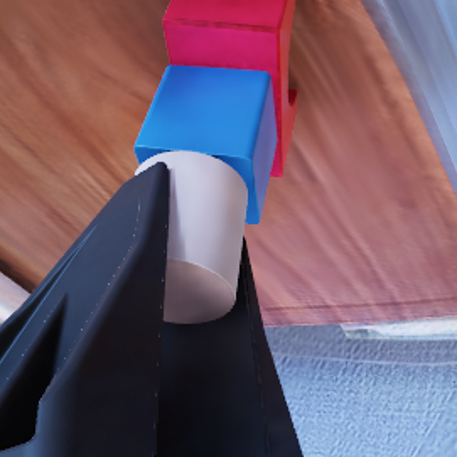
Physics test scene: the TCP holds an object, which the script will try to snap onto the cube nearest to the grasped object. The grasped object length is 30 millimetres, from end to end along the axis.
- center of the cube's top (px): (199, 187)
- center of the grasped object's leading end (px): (190, 189)
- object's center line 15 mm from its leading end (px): (181, 238)
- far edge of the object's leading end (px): (181, 222)
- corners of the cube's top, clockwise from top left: (131, 145), (251, 158), (260, 226), (155, 212)
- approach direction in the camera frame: [0.24, -0.80, 0.54]
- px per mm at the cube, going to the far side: 2.2
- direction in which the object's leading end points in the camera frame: [0.14, -0.77, 0.63]
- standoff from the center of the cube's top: 3.1 mm
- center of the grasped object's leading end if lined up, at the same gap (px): (196, 197)
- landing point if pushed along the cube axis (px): (193, 179)
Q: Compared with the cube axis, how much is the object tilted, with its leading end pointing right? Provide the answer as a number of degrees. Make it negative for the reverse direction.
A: -5
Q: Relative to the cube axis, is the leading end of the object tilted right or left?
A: left
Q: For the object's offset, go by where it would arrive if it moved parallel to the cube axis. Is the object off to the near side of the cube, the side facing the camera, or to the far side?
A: near
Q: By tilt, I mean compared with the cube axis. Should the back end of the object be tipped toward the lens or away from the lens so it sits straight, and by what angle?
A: Away from the lens, 6°
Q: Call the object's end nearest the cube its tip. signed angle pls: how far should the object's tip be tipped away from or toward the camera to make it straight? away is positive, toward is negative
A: -6°
